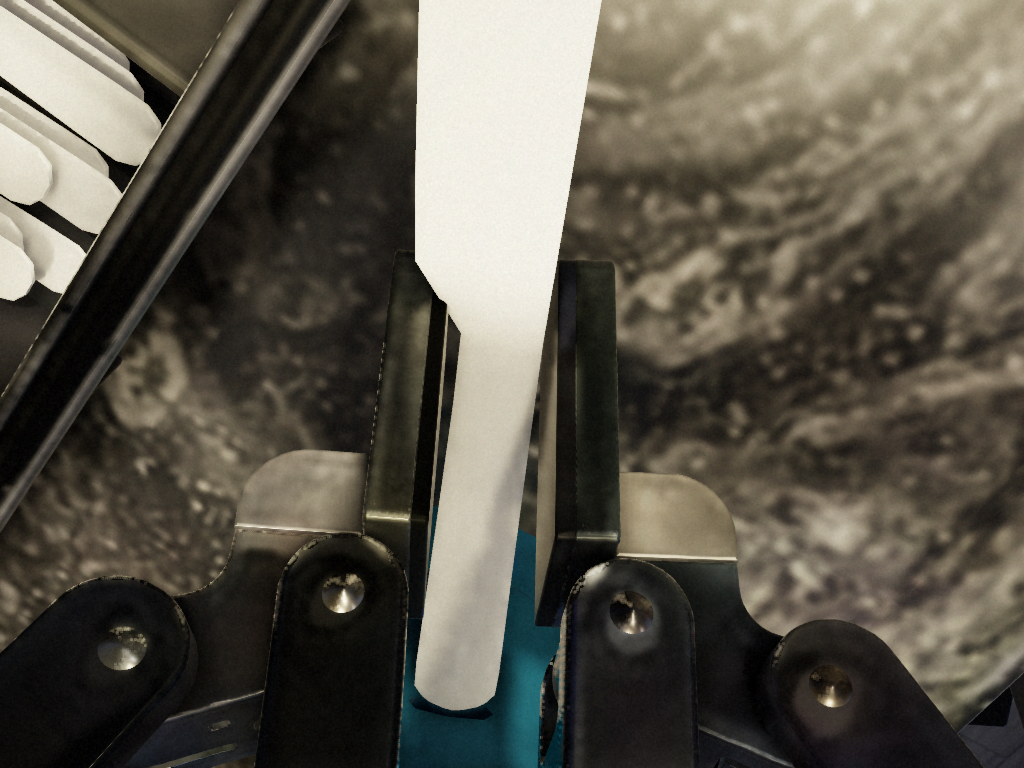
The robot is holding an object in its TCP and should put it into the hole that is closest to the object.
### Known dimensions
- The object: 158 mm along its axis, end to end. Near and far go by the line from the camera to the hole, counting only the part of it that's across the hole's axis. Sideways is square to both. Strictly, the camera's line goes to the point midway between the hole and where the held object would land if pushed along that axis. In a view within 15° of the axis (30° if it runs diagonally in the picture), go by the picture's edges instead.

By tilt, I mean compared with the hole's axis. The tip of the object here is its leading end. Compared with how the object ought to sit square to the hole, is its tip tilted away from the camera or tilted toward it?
Toward it
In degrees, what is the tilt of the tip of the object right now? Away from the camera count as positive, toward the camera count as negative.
-10°
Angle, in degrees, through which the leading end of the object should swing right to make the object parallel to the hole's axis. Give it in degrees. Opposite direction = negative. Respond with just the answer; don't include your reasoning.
-12
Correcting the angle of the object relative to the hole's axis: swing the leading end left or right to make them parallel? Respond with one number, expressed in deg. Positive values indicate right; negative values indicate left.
-12
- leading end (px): (453, 706)
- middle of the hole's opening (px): (450, 708)
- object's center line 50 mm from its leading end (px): (472, 502)
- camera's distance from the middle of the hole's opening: 19.1 cm
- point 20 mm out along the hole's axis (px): (471, 671)
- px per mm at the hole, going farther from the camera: 6.2
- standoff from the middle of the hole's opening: 1 mm
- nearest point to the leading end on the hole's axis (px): (451, 707)
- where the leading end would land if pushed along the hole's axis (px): (452, 707)
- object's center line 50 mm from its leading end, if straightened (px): (516, 594)
